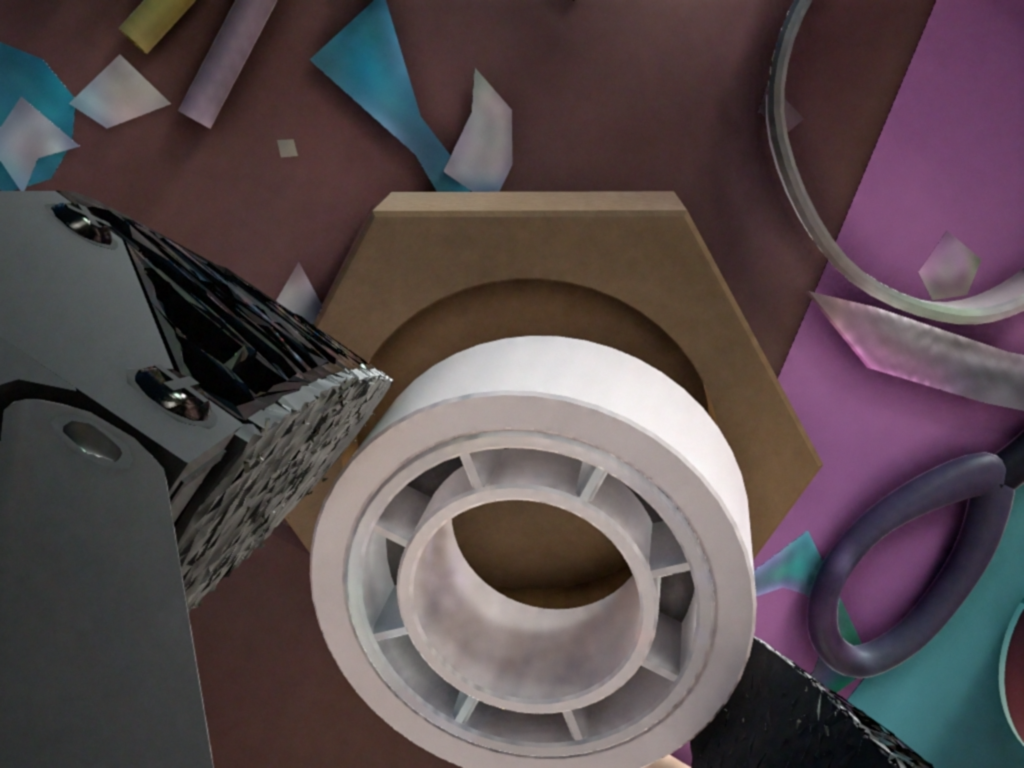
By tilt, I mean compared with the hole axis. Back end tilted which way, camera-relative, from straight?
Away from the camera.
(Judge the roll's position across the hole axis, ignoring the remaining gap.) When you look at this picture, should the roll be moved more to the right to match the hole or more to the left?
left
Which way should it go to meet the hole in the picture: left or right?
Left
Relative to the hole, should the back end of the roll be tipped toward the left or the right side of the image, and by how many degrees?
Toward the right side, 7 degrees
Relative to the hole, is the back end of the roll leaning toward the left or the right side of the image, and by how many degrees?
Toward the left side, 7 degrees
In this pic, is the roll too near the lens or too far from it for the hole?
Too near
